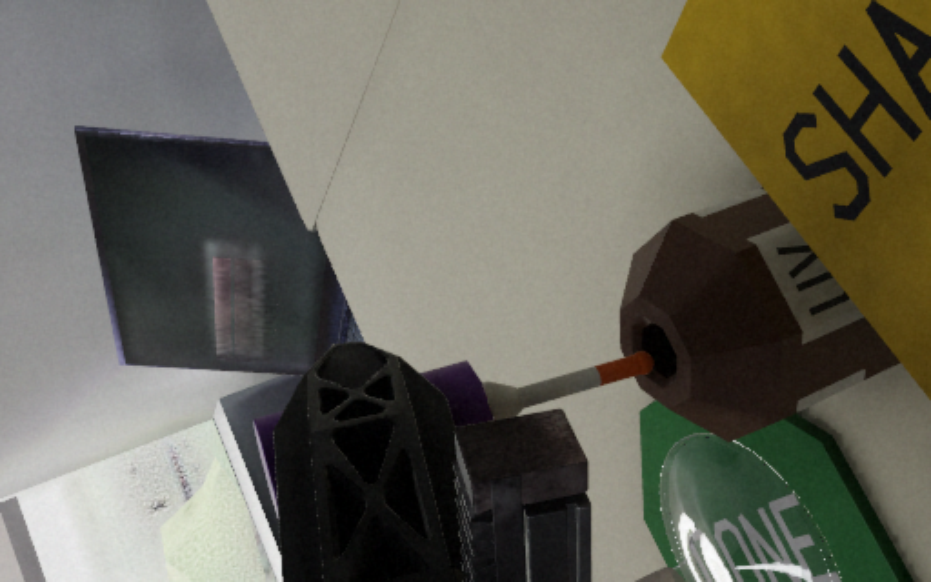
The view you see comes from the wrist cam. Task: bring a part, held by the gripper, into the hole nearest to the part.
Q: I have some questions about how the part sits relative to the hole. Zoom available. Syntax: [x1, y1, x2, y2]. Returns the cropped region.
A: [490, 250, 730, 490]
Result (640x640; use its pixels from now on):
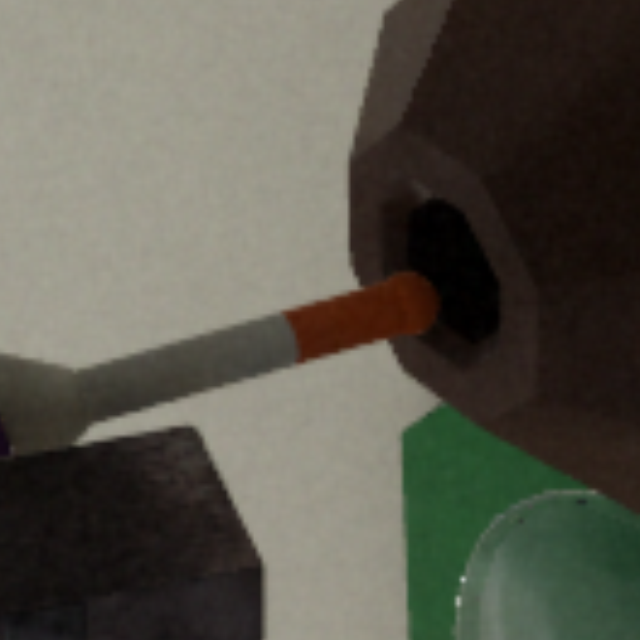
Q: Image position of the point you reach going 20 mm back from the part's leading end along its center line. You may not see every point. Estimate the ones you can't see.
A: (183, 368)
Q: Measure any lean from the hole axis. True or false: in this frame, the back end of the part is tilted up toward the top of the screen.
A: True
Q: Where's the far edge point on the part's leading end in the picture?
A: (424, 300)
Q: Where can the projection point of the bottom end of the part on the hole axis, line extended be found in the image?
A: (409, 289)
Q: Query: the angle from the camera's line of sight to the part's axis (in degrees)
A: 67°
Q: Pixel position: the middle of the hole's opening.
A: (438, 276)
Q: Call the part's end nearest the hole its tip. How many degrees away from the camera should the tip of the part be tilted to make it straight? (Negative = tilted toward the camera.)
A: 8°
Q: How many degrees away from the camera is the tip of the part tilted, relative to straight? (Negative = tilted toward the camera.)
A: -8°
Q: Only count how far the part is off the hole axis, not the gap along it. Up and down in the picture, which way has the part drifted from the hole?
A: Down
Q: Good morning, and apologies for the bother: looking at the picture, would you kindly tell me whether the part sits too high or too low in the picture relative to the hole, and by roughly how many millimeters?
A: Too low, by 1.2 mm
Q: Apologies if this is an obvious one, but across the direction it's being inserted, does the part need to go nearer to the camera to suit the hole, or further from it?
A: further
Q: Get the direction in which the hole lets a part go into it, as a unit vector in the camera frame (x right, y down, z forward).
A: [0.87, -0.31, 0.39]
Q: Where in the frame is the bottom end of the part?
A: (435, 296)
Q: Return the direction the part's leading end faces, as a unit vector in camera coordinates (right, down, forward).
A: [0.94, -0.24, 0.25]
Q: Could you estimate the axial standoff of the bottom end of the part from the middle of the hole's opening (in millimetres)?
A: 2.8 mm
